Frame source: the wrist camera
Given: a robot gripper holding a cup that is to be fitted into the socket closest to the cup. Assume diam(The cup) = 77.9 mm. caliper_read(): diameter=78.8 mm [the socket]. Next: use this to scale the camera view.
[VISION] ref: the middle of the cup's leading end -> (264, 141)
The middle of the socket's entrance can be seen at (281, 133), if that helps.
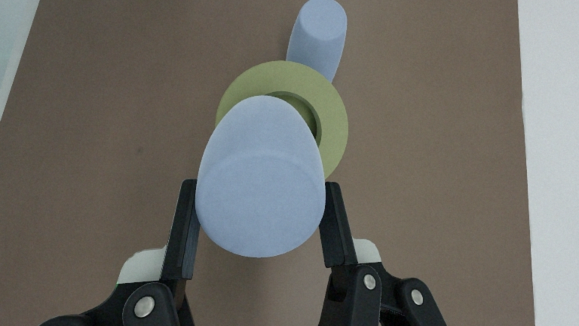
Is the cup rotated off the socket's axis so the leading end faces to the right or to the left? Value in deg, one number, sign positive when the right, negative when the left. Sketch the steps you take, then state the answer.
Leading end at (264, 141)
50 mm back along its center line: (264, 161)
If it were straight, that would be at (255, 151)
The difference has a component of 8.3 px to the right
At about 1.51 px/mm, that's 8.3 / 1.51 = 5.5 mm
Its back end leans asin(5.5 / 50) = 6° that way, so its leading end points to the left
So: -6
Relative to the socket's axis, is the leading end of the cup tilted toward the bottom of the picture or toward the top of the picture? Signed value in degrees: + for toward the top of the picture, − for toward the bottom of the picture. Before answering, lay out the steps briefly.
Leading end at (264, 141)
50 mm back along its center line: (264, 161)
If it were straight, that would be at (255, 151)
The difference has a component of 10.4 px toward the bottom of the picture
At about 1.48 px/mm, that's 10.4 / 1.48 = 7.0 mm
Its back end leans asin(7.0 / 50) = 8° that way, so its leading end points toward the top of the picture
So: 8
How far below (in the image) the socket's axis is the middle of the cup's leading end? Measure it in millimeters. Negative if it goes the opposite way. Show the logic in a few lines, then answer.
Leading end at (264, 141), socket at (281, 133)
Gap along the axis ≈ 17.4 mm
Pushed straight in, it lands at (267, 138)
Its miss has a component of 5.1 px toward the bottom of the picture
Scale that way ≈ 1.02 px/mm
Offset = 5.1 / 1.02 = 5.0 mm
So: 5.0
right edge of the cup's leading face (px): (307, 139)
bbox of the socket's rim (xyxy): [241, 91, 321, 172]
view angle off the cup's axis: 16 degrees
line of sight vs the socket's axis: 6 degrees
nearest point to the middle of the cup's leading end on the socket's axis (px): (280, 135)
